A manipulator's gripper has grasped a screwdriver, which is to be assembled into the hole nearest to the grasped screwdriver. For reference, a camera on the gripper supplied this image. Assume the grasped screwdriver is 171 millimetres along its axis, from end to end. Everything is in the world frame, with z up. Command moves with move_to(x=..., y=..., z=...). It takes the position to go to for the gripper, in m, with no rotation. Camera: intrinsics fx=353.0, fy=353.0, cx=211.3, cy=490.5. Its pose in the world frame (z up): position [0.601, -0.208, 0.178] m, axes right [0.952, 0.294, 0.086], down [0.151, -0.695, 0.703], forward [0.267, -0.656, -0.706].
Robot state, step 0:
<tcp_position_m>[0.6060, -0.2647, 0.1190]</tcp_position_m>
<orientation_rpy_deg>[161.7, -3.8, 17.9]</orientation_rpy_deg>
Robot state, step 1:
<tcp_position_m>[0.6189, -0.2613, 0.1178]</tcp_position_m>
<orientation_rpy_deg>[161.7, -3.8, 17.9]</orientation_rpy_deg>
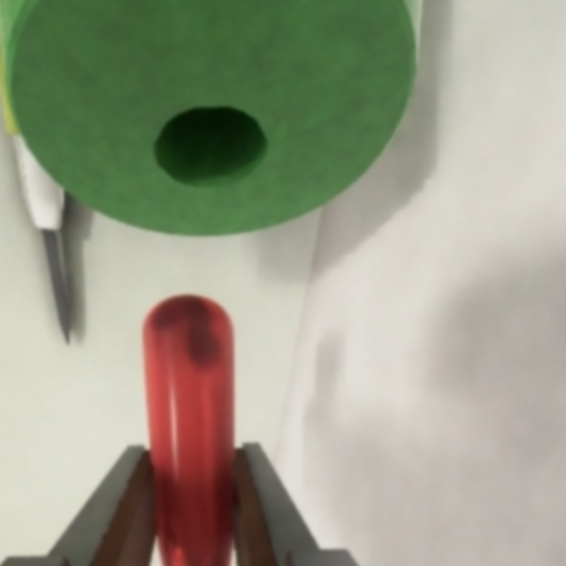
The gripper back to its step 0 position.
move_to(x=0.6060, y=-0.2647, z=0.1190)
